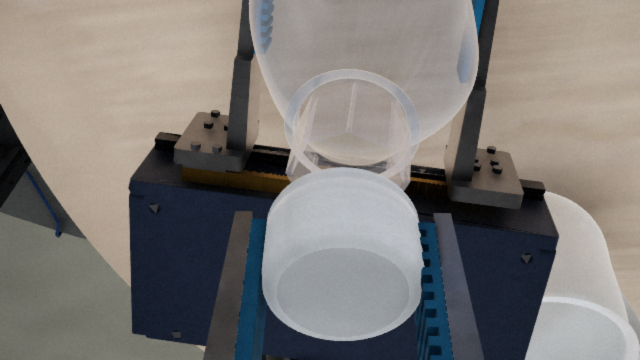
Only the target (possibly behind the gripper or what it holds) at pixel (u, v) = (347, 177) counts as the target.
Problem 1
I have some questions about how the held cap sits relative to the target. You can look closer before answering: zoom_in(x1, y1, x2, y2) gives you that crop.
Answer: zoom_in(200, 50, 490, 340)
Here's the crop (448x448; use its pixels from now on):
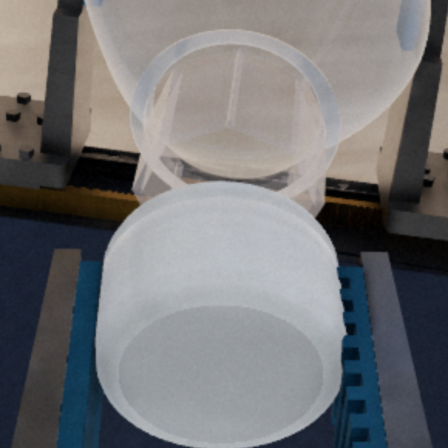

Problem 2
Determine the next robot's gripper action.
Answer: Swing the held cap's tail end 5 degrees left, pivoting on its leading end. Move the held cap 6 mm to the near side. Then push it straight on.
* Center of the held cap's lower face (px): (220,262)
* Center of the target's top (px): (227,197)
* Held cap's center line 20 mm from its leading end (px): (220,367)
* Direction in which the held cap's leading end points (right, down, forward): [0.02, -0.63, 0.77]
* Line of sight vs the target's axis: 40 degrees
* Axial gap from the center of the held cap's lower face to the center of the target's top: 7 mm
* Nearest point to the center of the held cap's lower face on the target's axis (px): (222,231)
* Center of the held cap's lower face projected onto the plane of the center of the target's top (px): (225,227)
